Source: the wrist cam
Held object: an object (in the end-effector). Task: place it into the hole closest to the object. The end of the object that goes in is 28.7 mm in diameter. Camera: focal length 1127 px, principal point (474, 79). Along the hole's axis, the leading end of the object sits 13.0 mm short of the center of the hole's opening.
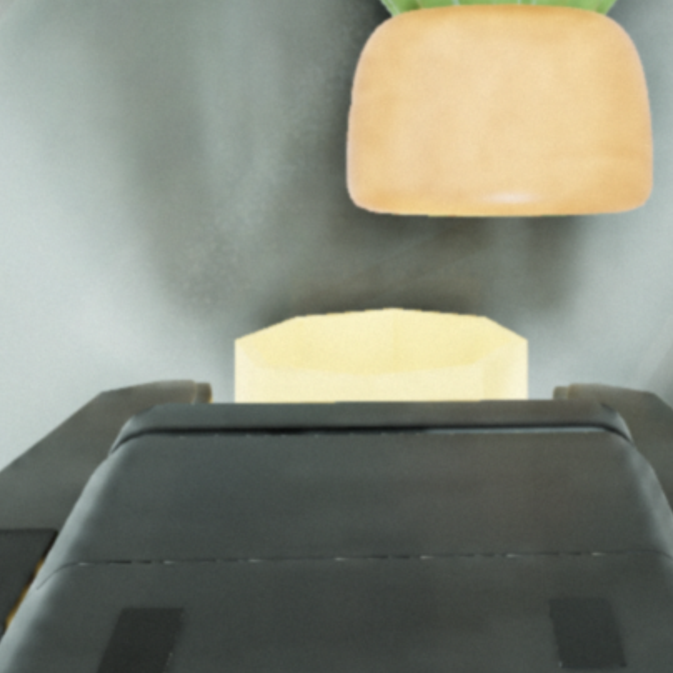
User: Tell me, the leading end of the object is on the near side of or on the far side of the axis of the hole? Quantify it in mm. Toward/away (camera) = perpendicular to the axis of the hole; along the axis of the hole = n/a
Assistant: Hard to tell from this view: probably between 24.0 mm to the near side and 10.0 mm to the near side. A closer look or another angle would help.
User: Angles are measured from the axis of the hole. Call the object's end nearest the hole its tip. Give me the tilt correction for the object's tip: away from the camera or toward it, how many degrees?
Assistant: Away from the camera, 5°
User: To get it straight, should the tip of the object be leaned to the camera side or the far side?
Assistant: Lean it 5° to the far side.
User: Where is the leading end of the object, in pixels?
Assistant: (380, 338)
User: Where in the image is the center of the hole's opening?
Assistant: (499, 208)
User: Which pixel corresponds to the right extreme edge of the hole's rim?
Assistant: (626, 207)
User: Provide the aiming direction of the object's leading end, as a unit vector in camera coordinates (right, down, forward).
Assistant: [-0.01, -1.00, -0.01]
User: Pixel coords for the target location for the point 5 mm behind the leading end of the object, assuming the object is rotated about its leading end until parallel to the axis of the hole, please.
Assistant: (380, 387)
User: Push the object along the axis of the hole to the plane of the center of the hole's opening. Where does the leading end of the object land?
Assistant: (380, 214)
